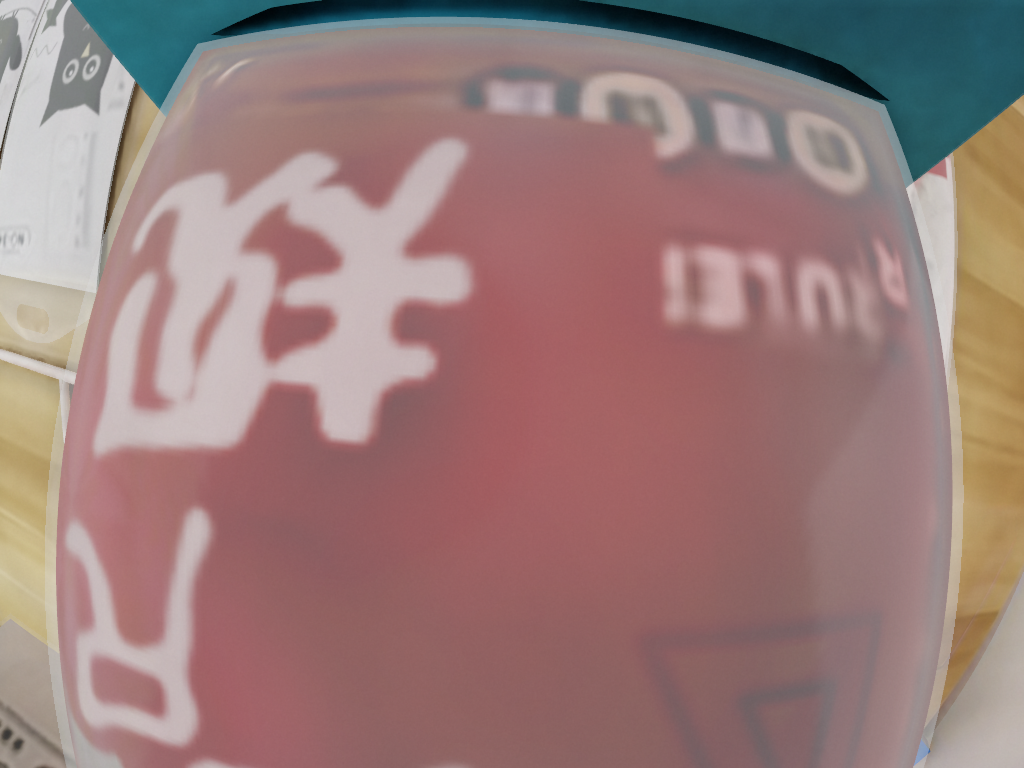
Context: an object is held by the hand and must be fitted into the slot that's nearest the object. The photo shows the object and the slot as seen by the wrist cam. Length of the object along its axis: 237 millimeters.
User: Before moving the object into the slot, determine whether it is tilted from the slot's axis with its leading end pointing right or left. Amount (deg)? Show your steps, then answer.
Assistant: Leading end at (549, 19)
50 mm back along its center line: (520, 546)
If it were straight, that would be at (514, 541)
The difference has a component of 7.0 px right
At about 14.66 px/mm, that's 7.0 / 14.66 = 0.5 mm
Its tail end leans asin(0.5 / 50) = 1° that way, so its leading end points left
Final answer: 1° left
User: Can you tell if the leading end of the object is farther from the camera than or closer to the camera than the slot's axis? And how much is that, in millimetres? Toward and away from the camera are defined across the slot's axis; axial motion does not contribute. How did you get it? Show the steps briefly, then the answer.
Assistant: Leading end at (549, 19), slot at (565, 14)
Gap along the axis ≈ 1.6 mm
Pushed straight in, it lands at (550, 11)
Its miss has a component of 2.5 px closer to the camera
Scale that way ≈ 6.77 px/mm
Offset = 2.5 / 6.77 = 0.4 mm
Final answer: 0.4 mm closer
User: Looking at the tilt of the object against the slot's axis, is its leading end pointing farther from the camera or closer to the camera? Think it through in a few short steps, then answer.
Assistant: If it were straight, the object would be seen about 39° from end-on
It's seen about 36° from end-on
Its tail end leans 39 - 36 = 3° closer to the camera, so its leading end points farther from the camera
Final answer: Farther
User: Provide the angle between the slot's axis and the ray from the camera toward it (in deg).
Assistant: 38
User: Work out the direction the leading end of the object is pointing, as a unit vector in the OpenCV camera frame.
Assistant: [0.07, -0.97, 0.22]
